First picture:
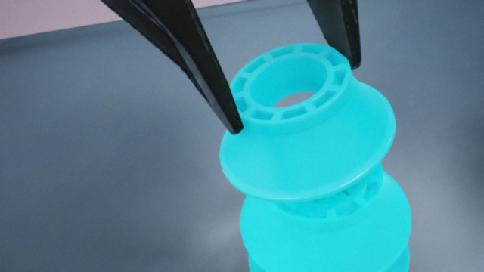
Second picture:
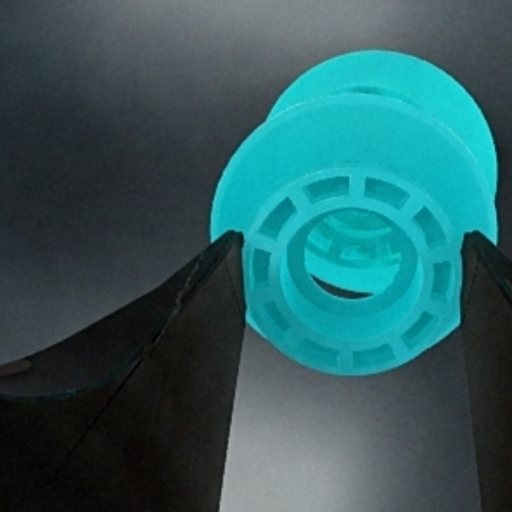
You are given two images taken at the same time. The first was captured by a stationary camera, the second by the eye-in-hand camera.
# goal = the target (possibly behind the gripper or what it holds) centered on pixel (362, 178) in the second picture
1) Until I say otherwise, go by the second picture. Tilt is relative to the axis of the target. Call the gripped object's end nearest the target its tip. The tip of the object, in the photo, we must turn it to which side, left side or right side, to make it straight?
right
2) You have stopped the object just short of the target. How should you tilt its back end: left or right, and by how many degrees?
Left, 6°
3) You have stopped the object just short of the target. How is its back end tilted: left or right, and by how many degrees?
Right, 6°
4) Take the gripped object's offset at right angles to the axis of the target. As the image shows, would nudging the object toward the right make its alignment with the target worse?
No
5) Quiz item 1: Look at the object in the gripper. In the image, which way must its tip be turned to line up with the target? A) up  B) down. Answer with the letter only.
B
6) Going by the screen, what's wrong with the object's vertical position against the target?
It's low
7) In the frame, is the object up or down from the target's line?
It's down from the line in the frame.
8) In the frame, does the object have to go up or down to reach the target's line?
It has to go up in the frame.
